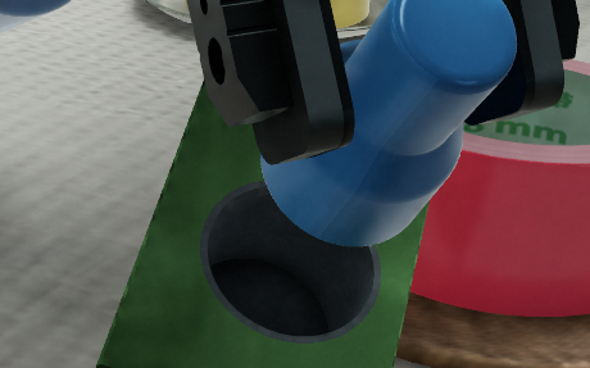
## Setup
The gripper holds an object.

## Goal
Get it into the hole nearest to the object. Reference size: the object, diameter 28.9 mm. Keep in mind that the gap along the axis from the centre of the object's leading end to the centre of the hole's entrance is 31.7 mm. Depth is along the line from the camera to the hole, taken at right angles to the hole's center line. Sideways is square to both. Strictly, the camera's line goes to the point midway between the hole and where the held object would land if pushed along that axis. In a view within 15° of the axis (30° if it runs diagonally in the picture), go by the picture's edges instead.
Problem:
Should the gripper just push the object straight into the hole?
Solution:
Not yet. Tilt the object's rear end 5° left and 9° away from the camera, pivoting on its leading end. Then slide it straight in.

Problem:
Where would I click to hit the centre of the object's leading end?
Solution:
[344, 164]

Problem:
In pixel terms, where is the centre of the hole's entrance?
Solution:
[292, 258]

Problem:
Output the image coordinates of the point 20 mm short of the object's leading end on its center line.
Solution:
[386, 113]

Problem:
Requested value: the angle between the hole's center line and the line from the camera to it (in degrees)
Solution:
34

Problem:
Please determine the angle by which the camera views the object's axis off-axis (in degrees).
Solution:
30

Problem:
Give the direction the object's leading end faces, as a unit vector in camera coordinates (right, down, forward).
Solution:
[-0.34, 0.33, 0.88]

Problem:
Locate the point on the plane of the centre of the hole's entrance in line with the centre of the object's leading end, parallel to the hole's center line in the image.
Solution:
[291, 258]
